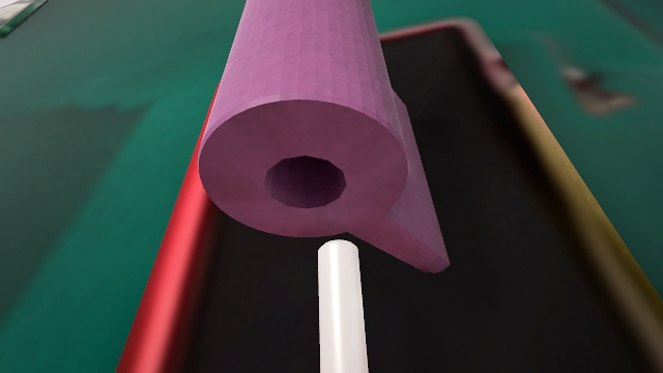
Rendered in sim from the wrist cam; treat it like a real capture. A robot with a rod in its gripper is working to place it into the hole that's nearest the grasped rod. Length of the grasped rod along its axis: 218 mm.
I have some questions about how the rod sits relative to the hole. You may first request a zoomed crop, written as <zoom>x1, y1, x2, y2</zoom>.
<zoom>180, 113, 440, 373</zoom>
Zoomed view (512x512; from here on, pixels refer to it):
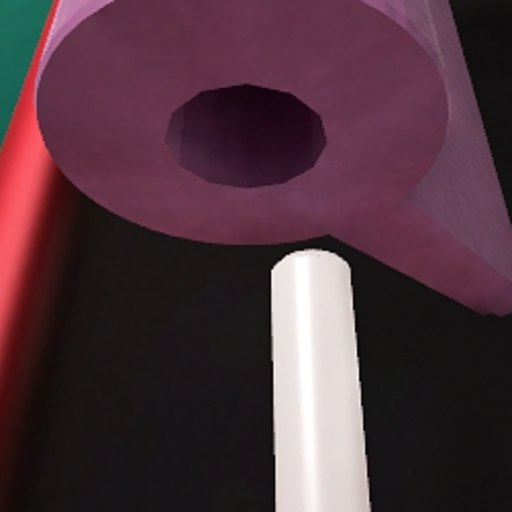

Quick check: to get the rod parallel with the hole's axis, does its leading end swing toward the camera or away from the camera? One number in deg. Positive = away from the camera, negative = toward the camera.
+9.3

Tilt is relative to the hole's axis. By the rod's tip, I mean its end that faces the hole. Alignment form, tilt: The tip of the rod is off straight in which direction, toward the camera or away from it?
The tip is off straight by 9.3° toward the camera.

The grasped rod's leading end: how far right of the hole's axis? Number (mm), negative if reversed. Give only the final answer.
+3.5

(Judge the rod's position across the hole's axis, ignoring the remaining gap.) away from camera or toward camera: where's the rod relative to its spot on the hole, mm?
away from camera, 7.3 mm

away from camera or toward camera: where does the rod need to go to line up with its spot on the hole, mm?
toward camera, 7.3 mm
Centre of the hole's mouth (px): (246, 141)
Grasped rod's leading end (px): (310, 259)
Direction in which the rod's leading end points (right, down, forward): [-0.04, -0.86, 0.50]
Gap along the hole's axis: 3.2 mm
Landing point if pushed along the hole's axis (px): (308, 215)
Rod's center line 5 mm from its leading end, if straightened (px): (313, 339)
